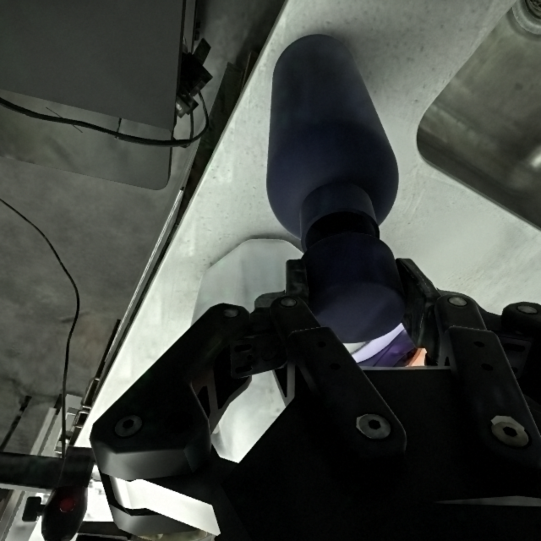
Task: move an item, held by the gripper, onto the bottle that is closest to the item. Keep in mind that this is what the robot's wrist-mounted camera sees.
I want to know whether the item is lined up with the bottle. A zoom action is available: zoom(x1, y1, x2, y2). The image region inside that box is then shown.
zoom(250, 160, 430, 340)
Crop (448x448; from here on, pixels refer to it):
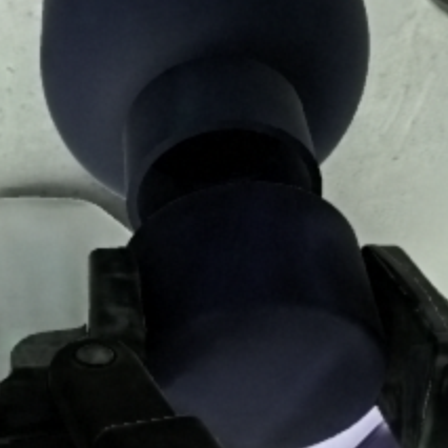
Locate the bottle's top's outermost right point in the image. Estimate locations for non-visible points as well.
(323, 182)
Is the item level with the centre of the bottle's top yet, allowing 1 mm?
no
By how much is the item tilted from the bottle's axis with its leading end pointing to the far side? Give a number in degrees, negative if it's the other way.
-3
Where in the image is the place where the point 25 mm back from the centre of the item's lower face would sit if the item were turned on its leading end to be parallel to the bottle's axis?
(254, 373)
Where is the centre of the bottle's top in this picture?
(223, 199)
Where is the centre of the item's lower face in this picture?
(236, 266)
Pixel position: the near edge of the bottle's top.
(210, 120)
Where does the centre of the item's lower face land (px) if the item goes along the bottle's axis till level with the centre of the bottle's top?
(228, 215)
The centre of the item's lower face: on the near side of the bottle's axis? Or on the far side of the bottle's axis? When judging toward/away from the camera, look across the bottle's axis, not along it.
far side
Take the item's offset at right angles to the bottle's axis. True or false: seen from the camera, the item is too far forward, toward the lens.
False
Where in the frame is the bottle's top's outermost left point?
(127, 216)
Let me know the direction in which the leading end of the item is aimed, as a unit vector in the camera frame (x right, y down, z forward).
[0.01, -0.74, 0.68]
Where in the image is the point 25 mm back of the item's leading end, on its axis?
(255, 378)
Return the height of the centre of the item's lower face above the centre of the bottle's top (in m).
0.0142 m
